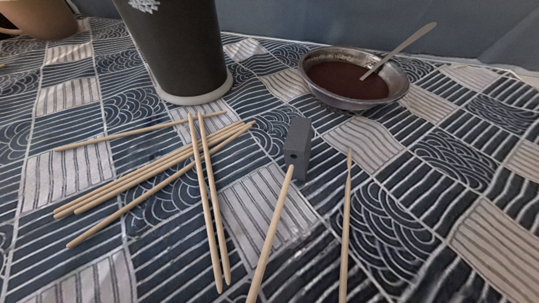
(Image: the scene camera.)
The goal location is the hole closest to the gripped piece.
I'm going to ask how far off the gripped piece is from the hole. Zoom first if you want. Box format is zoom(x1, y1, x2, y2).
zoom(240, 130, 340, 230)
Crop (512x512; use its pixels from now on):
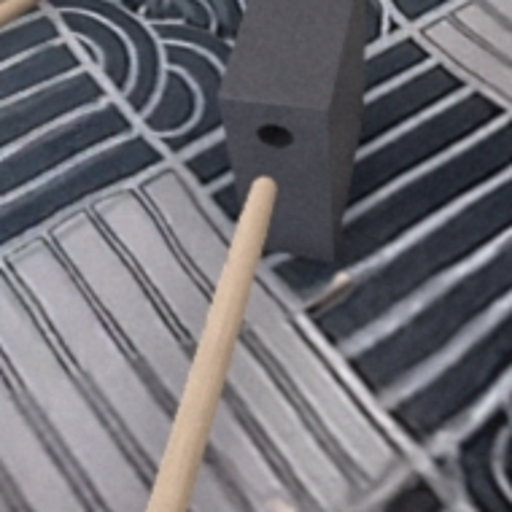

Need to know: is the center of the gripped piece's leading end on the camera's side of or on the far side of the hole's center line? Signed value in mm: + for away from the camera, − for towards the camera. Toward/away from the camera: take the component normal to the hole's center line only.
0

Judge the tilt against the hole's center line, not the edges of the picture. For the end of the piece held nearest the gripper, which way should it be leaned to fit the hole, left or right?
right

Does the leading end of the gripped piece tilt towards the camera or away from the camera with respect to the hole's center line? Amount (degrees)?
Towards, 2 degrees

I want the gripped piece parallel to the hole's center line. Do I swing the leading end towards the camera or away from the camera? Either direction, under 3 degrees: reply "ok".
ok

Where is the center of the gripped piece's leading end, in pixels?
(266, 181)

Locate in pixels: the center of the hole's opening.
(275, 136)

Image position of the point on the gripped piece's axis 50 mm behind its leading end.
(173, 488)

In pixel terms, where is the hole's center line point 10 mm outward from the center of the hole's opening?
(262, 183)

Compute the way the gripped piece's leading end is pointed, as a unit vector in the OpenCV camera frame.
[0.32, -0.78, 0.53]

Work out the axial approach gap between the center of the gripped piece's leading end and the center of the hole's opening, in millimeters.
9 mm
